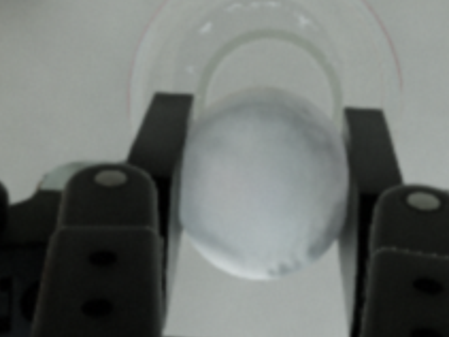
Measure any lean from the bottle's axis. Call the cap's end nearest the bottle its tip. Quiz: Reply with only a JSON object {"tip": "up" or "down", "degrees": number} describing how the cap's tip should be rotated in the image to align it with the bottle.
{"tip": "down", "degrees": 13}
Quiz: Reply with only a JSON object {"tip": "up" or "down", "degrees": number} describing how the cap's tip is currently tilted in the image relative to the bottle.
{"tip": "up", "degrees": 13}
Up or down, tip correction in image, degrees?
Down 13°
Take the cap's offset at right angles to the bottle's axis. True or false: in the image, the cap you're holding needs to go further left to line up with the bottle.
False
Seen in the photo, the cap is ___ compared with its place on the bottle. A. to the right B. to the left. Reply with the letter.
B
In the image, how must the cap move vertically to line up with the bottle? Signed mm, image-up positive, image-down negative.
+10 mm
